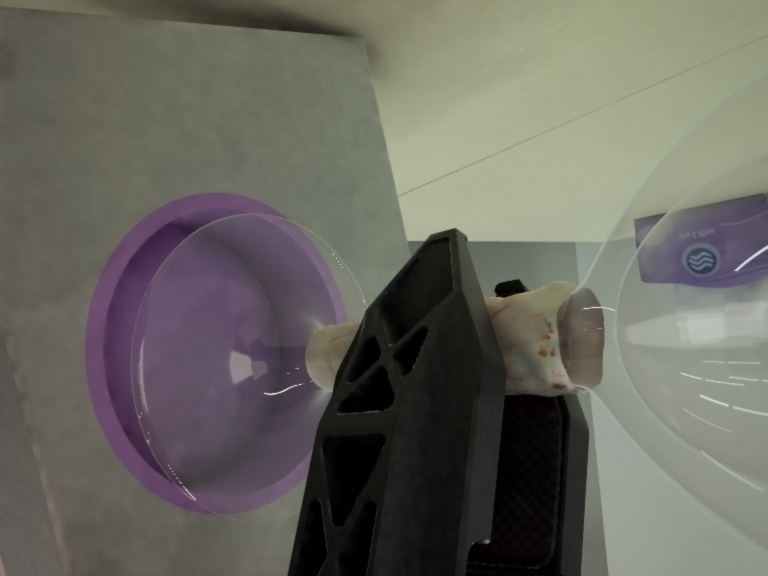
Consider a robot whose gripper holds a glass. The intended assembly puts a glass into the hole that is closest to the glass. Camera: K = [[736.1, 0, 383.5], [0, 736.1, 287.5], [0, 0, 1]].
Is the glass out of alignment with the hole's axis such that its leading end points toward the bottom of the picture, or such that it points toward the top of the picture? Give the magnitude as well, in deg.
down, 0.3 degrees
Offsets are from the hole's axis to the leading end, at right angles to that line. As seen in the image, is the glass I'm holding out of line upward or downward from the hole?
downward
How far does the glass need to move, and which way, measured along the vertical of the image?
4.1 mm toward the top
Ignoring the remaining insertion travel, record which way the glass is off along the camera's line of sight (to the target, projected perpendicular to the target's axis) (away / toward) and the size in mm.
Toward, 7.4 mm
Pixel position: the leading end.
(269, 363)
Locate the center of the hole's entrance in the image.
(238, 349)
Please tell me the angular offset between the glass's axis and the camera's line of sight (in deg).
38.8 degrees
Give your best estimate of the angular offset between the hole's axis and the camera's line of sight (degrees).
37.0 degrees
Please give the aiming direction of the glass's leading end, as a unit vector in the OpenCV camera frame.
[-0.74, 0.12, 0.67]
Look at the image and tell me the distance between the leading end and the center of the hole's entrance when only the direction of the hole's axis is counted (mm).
20.7 mm
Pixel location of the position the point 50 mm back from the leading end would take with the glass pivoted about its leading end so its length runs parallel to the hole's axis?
(445, 351)
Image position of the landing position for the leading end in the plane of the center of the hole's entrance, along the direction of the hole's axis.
(215, 367)
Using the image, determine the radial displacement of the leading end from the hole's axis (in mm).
8.4 mm
